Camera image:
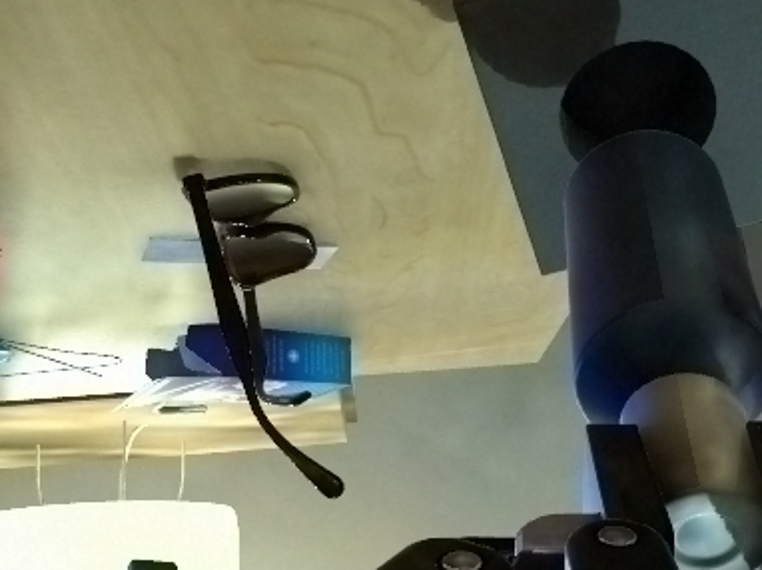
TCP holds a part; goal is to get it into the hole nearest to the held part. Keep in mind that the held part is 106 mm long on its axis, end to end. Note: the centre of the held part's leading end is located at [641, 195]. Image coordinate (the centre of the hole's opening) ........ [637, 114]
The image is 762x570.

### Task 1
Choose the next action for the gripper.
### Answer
Move the part 3.7 mm right and 5.6 mm towards the camera. Then push it straight in.

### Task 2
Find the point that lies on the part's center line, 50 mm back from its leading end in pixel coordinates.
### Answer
[669, 322]

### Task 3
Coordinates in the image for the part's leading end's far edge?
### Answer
[658, 257]

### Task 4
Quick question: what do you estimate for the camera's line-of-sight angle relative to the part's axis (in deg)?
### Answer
29°

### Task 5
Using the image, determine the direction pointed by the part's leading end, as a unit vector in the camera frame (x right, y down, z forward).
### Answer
[0.05, -0.55, 0.83]

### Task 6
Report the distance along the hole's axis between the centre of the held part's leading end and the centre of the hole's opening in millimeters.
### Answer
31.4 mm

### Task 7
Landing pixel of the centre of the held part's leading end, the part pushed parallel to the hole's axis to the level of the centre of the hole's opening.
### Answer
[627, 137]

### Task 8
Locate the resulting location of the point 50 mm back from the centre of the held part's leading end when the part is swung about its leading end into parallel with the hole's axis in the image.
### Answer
[671, 319]
